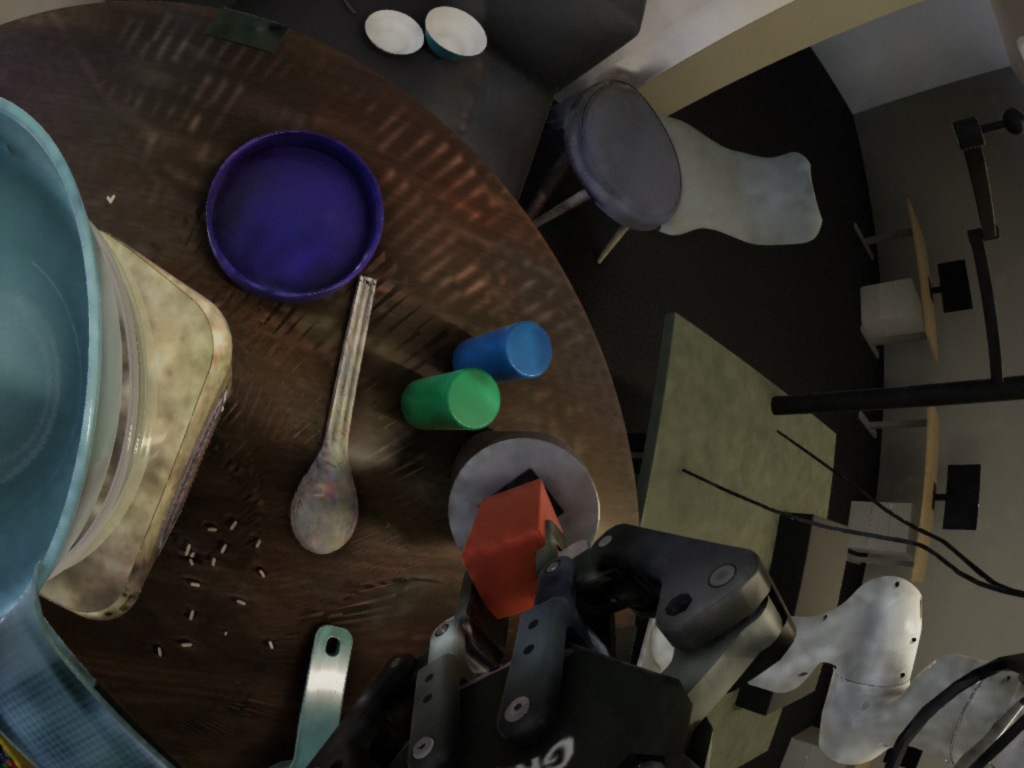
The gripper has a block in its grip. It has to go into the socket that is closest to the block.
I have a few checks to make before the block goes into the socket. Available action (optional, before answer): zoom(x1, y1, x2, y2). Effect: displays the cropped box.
zoom(430, 410, 630, 610)
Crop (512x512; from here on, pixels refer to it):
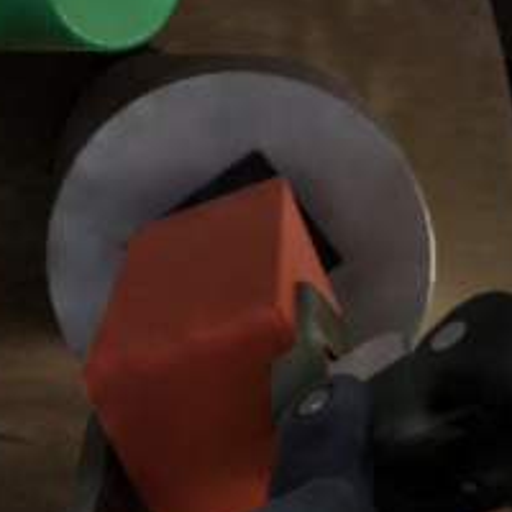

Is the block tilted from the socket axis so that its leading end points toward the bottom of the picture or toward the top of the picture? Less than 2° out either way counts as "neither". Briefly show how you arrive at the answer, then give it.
Leading end at x=237, y=271
50 mm back along its center line: x=219, y=400
If it were straight, that would be at x=218, y=358
The difference has a component of 42.3 px toward the bottom of the picture
At about 6.48 px/mm, that's 42.3 / 6.48 = 6.5 mm
Its back end leans asin(6.5 / 50) = 7° that way, so its leading end points toward the top of the picture
Answer: Up

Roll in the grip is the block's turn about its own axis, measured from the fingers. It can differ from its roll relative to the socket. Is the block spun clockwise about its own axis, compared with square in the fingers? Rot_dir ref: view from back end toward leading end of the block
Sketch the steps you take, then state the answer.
Across its leading end, its midline runs from x=162, y=297 to x=313, y=244
Square in the fingers, that would run from x=172, y=313 to x=304, y=227
So it's rolled about 14° clockwise
Answer: Yes

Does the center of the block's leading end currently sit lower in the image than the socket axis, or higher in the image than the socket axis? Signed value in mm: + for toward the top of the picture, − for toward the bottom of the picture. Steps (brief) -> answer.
Leading end at x=237, y=271, socket at x=239, y=266
Gap along the axis ≈ 4.2 mm
Pushed straight in, it lands at x=238, y=266
Its miss has a component of 0.3 px toward the top of the picture
Scale that way ≈ 5.21 px/mm
Offset = 0.3 / 5.21 = 0.1 mm
Answer: +0.1

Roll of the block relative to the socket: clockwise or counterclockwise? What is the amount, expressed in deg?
15° clockwise

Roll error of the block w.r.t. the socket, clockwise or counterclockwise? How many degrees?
15° clockwise

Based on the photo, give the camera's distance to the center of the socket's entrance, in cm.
23.2 cm

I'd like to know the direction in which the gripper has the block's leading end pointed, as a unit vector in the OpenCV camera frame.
[0.07, -0.11, 0.99]
